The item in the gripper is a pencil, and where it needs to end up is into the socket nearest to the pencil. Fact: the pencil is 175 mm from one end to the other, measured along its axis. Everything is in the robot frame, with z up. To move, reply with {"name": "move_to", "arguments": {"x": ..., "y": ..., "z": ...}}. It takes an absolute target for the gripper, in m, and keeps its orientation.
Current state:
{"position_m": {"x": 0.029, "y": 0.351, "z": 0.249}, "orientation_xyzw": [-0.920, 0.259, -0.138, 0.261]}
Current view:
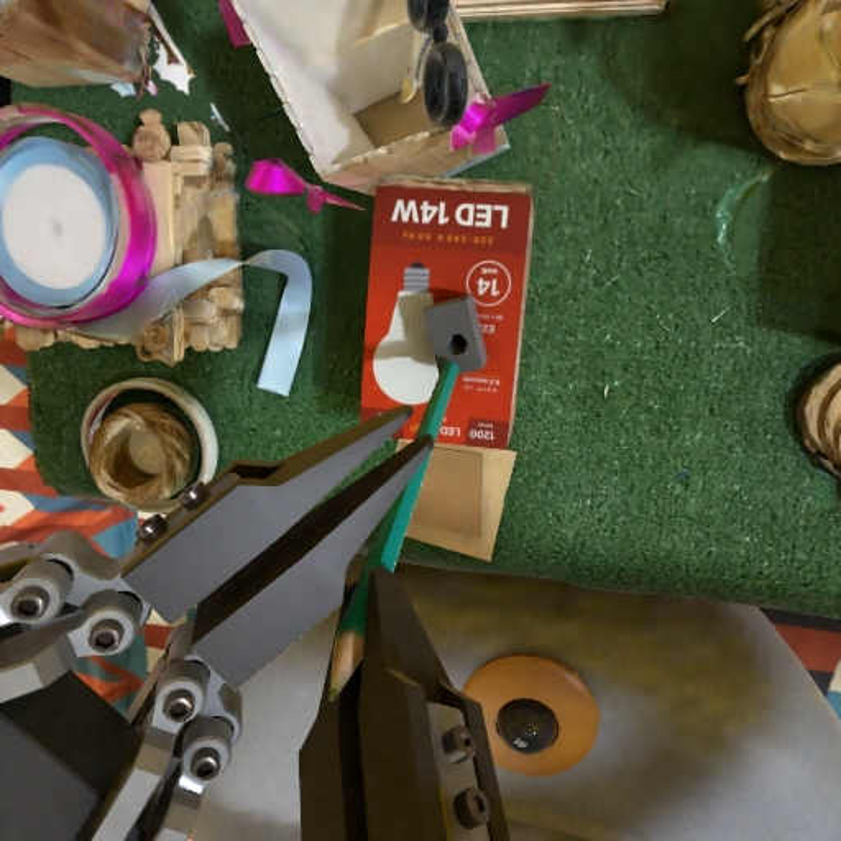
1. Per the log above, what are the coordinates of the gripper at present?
{"x": 0.029, "y": 0.351, "z": 0.249}
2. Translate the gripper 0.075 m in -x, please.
{"name": "move_to", "arguments": {"x": -0.046, "y": 0.351, "z": 0.249}}
